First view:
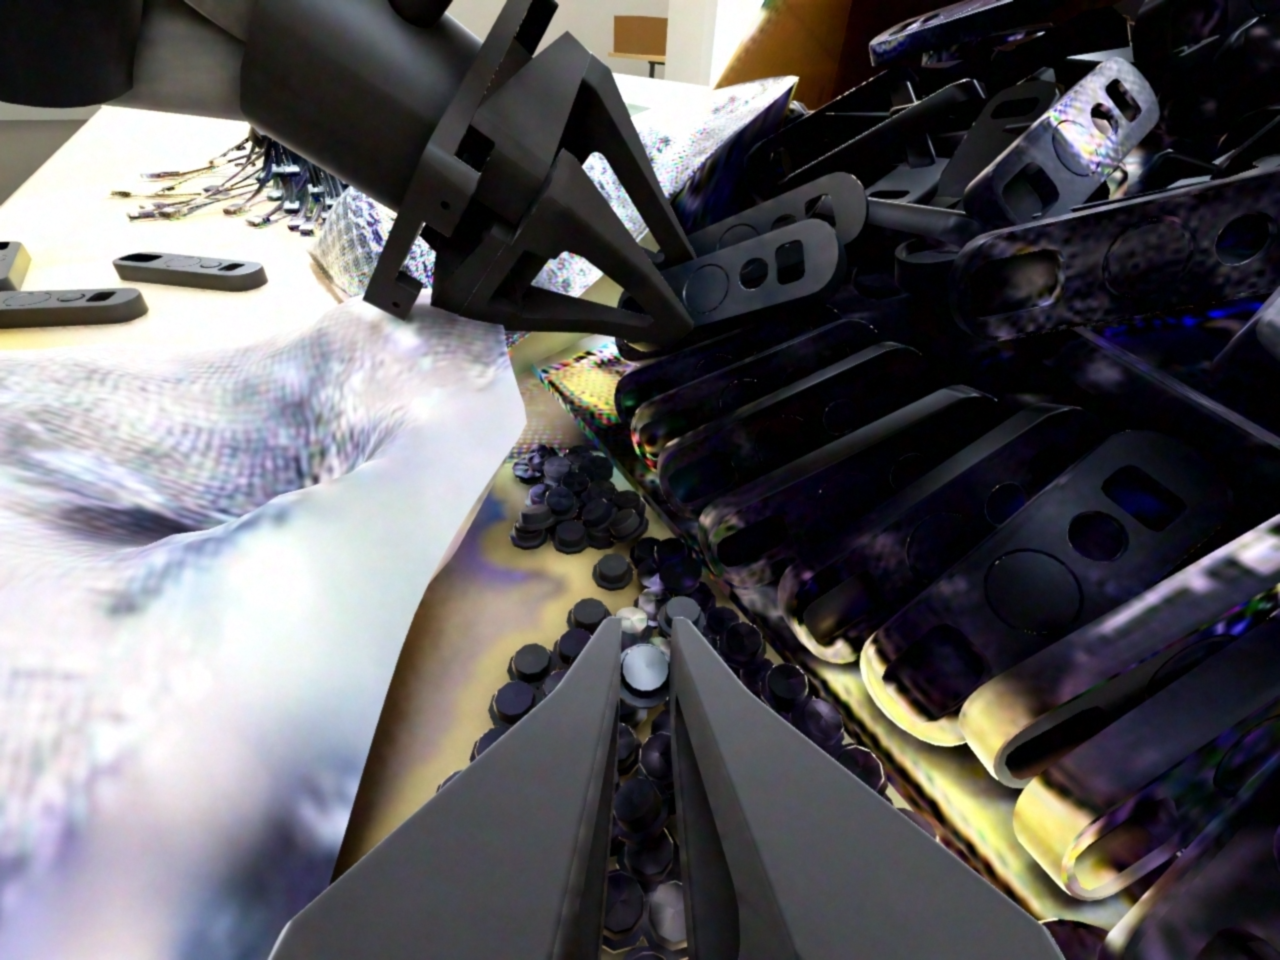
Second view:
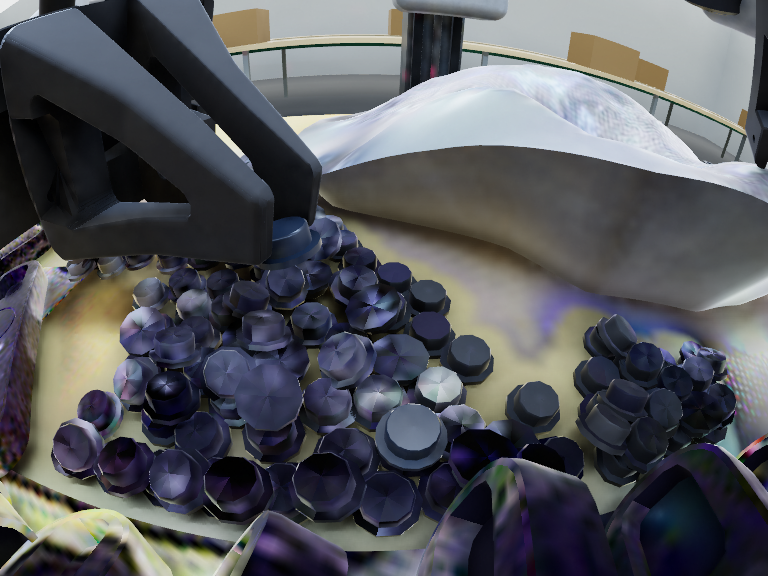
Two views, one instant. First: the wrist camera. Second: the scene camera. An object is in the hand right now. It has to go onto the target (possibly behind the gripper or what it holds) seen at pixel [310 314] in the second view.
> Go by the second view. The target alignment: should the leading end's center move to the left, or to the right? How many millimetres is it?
Right, 2.5 mm
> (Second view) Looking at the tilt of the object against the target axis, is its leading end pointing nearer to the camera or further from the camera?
Nearer
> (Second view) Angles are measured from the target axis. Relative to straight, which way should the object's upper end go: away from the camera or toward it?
Its upper end should go toward the camera.
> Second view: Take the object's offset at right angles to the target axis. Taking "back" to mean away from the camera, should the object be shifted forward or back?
back
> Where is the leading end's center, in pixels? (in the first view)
(644, 676)
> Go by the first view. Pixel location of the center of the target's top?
(614, 740)
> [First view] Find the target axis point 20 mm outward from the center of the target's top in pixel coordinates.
(616, 691)
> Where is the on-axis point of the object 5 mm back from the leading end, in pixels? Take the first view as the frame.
(645, 667)
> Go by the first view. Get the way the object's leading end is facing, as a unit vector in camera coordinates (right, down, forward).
[-0.03, 0.63, 0.77]
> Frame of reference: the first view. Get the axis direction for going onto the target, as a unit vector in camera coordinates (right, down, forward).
[-0.05, 0.79, 0.61]
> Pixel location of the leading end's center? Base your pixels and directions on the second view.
(288, 251)
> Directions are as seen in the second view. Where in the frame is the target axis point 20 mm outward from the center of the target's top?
(300, 245)
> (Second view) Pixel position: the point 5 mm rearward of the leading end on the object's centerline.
(280, 227)
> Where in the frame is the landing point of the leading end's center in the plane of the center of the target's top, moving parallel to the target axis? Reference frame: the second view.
(302, 332)
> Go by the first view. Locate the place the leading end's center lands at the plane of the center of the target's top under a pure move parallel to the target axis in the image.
(639, 732)
